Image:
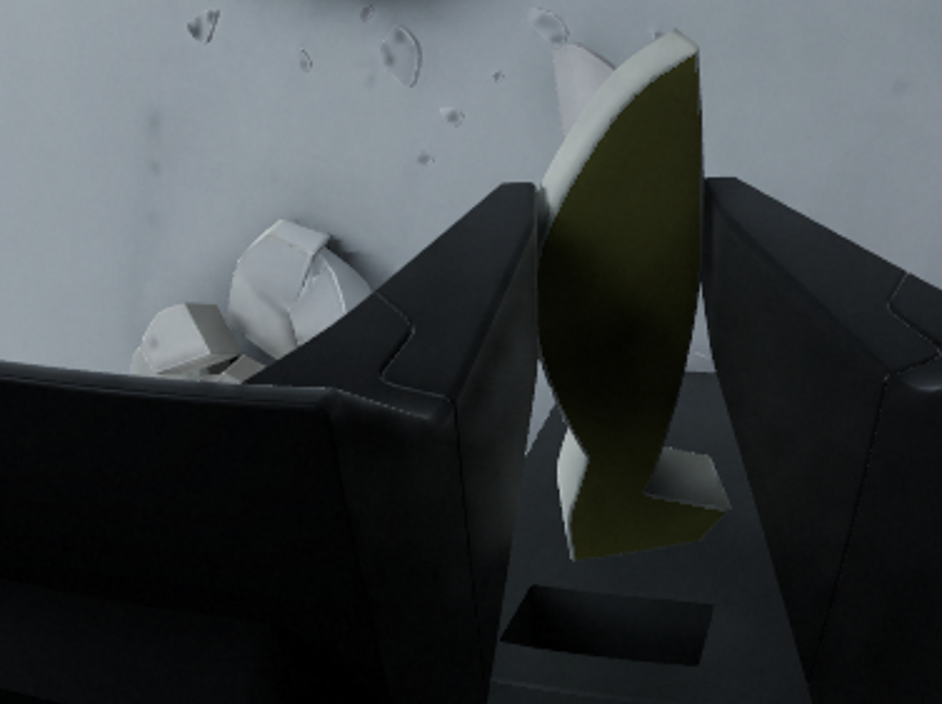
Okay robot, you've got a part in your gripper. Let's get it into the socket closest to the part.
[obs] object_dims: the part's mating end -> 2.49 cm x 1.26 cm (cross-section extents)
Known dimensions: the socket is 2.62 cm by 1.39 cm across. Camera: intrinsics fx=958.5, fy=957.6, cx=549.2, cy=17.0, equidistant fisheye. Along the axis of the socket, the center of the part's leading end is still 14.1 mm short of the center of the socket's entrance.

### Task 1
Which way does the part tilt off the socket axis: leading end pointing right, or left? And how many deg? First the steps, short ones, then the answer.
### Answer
Leading end at (629, 528)
50 mm back along its center line: (635, 151)
If it were straight, that would be at (640, 147)
The difference has a component of 4.8 px left
At about 8.97 px/mm, that's 4.8 / 8.97 = 0.5 mm
Its tail end leans asin(0.5 / 50) = 1° that way, so its leading end points right
Answer: 1° right
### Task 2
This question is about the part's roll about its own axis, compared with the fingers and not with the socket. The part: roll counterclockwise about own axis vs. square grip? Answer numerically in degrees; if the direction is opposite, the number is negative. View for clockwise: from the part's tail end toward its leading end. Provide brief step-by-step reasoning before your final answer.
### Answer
Across its leading end, its midline runs from (562, 535) to (693, 519)
Square in the fingers, that would run from (561, 530) to (695, 524)
So it's rolled about 8° counterclockwise
Answer: 8
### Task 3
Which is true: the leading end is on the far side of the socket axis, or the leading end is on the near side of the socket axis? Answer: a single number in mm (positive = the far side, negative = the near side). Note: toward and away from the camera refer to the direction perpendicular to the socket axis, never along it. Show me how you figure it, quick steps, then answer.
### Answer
Leading end at (629, 528), socket at (610, 624)
Gap along the axis ≈ 14.1 mm
Pushed straight in, it lands at (625, 611)
Its miss has a component of 13.2 px to the far side
Scale that way ≈ 4.46 px/mm
Offset = 13.2 / 4.46 = 3.0 mm
Answer: 3.0
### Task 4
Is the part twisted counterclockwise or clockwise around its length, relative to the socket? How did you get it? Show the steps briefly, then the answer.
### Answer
Across its leading end, its midline runs from (562, 535) to (693, 519)
Matched to the socket, that would run from (563, 521) to (695, 533)
So it's rolled about 22° counterclockwise
Answer: counterclockwise
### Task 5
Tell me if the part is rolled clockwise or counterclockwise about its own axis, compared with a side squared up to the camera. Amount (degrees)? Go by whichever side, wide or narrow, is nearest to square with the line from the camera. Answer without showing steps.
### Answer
14° counterclockwise
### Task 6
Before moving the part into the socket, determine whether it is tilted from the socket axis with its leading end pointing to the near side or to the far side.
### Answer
far side
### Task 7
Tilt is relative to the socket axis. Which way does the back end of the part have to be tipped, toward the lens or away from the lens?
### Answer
Away from the lens
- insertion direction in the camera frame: [0.00, 1.00, 0.05]
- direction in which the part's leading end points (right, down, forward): [0.01, 1.00, 0.08]
